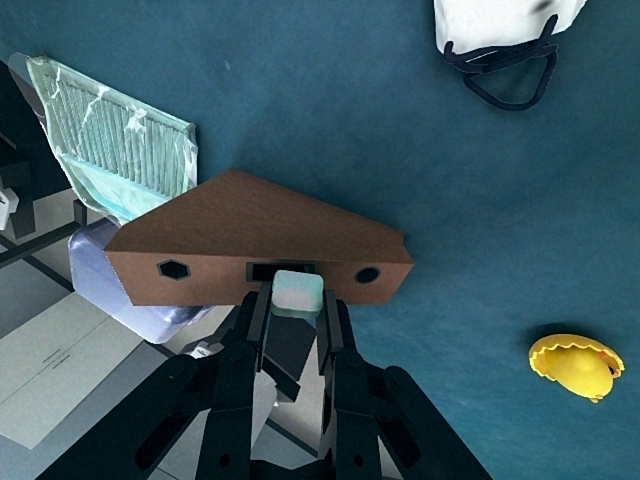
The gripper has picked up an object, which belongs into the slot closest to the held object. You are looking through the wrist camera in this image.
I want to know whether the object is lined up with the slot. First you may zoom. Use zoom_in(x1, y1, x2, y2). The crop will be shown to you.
zoom_in(240, 190, 410, 360)
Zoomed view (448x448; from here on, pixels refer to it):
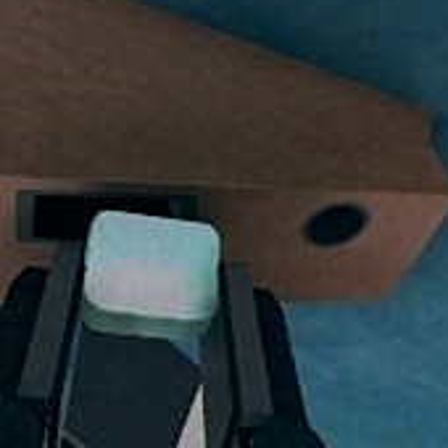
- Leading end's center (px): (154,229)
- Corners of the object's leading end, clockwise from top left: (95,208), (218,225), (207,249), (91,233)
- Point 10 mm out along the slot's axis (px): (108,257)
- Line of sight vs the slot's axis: 50 deg
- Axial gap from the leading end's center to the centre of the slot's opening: 3.5 mm
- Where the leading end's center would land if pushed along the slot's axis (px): (153,217)

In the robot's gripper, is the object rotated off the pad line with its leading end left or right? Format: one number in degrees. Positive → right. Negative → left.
0

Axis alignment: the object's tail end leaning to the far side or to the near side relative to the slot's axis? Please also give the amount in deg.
Far side, 5 deg

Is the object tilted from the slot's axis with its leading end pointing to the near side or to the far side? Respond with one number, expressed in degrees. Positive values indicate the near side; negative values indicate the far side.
5

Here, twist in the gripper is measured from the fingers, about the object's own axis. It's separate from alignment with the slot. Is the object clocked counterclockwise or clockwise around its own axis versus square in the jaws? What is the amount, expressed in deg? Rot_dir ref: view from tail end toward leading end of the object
Clockwise, 2 deg

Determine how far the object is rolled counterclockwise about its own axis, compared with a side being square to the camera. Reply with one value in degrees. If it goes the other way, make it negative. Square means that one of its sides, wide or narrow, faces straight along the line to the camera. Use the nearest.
-6
